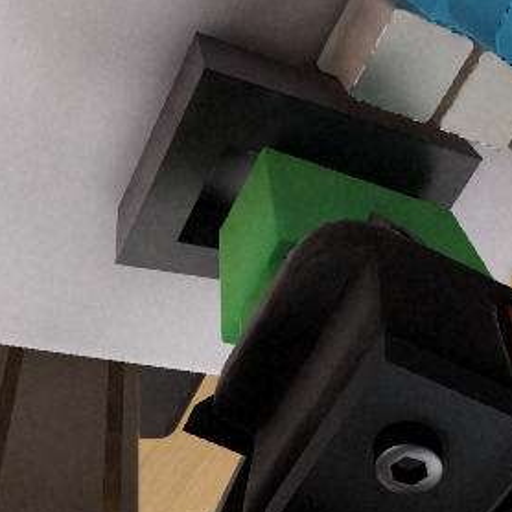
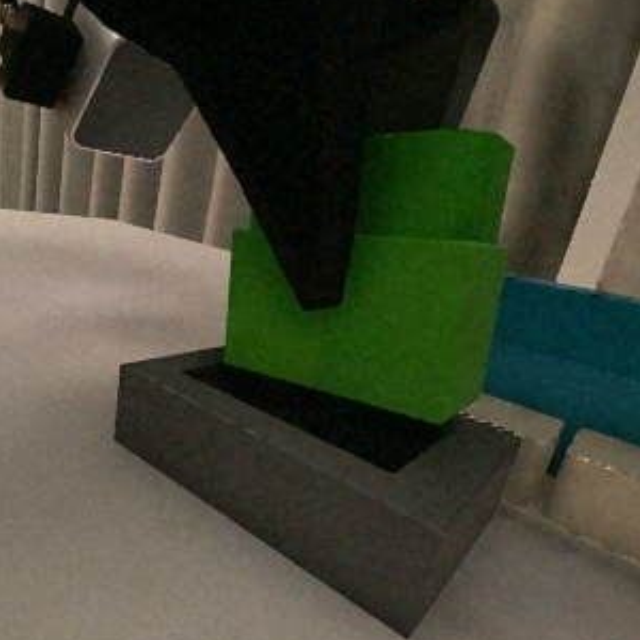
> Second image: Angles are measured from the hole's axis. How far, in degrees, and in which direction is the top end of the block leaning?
5.7° to the left
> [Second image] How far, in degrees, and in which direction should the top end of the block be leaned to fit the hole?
5.7° to the right
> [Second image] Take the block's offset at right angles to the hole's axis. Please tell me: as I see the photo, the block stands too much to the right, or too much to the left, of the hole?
Too much to the right
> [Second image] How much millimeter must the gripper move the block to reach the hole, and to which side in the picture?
8.3 mm to the left
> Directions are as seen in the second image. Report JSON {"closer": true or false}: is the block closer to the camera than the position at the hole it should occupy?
{"closer": false}
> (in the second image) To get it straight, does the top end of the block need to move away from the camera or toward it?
Toward
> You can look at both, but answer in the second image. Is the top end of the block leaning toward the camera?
No
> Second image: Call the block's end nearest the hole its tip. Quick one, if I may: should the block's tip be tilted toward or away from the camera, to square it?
Away
